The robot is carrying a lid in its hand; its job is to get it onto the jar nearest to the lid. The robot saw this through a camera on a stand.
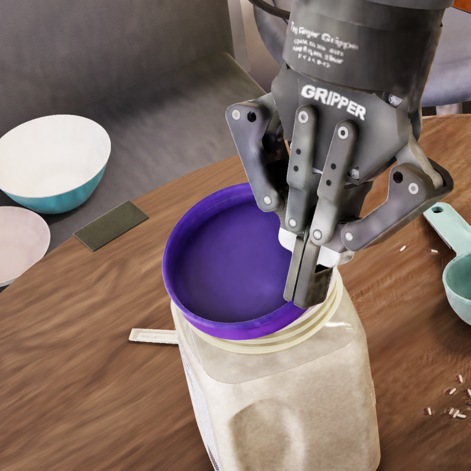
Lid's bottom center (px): (250, 268)
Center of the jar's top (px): (258, 275)
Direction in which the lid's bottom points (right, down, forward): [0.29, 0.55, 0.78]
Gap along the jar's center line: 13.8 mm
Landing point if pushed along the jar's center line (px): (253, 285)
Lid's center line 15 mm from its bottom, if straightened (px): (247, 248)
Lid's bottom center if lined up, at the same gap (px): (255, 257)

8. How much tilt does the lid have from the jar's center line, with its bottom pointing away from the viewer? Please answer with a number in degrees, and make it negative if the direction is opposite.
+10

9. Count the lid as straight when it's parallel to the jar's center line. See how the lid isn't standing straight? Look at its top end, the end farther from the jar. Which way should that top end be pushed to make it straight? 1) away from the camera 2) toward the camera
1

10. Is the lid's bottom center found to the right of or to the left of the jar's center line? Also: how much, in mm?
Left, 3.7 mm

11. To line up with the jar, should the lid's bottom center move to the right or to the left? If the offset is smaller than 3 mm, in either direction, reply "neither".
Right

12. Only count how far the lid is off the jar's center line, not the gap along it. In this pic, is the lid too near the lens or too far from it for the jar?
Too near

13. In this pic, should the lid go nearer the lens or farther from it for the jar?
Farther

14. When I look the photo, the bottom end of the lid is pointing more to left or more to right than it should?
right
